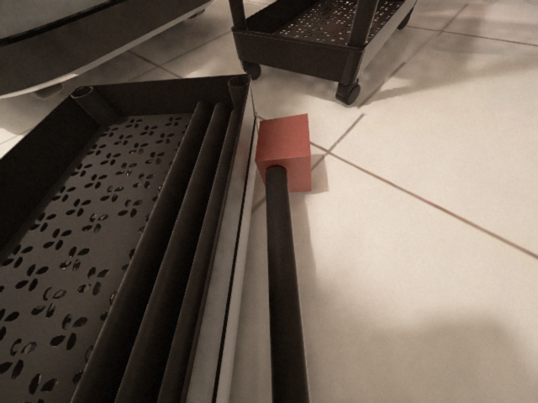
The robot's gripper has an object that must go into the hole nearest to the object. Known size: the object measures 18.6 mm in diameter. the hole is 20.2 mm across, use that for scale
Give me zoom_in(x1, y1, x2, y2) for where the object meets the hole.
zoom_in(240, 140, 350, 250)
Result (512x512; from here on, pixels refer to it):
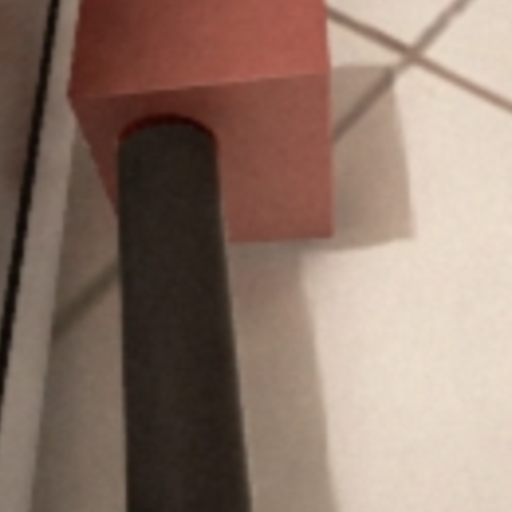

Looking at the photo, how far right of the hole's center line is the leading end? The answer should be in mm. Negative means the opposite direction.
0.0

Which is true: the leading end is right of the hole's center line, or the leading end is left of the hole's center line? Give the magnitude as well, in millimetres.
0.0 mm

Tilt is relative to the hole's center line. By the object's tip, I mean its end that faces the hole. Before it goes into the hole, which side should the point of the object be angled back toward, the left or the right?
It should be angled back toward the right.

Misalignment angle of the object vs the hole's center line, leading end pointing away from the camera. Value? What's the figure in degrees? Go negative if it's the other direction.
-1

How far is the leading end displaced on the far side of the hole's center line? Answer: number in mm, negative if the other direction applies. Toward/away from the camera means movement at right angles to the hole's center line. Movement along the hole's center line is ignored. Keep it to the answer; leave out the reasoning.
-4.5

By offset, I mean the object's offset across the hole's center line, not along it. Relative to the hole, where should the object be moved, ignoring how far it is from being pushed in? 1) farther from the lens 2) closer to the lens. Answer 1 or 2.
1

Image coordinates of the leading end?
(166, 156)

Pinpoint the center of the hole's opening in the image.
(166, 149)

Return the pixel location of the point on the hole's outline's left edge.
(114, 147)

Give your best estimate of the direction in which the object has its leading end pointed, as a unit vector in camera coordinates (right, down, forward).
[-0.03, -0.87, 0.49]

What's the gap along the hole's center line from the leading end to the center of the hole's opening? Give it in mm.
5.3 mm

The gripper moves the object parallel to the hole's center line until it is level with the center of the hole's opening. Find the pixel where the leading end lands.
(167, 134)
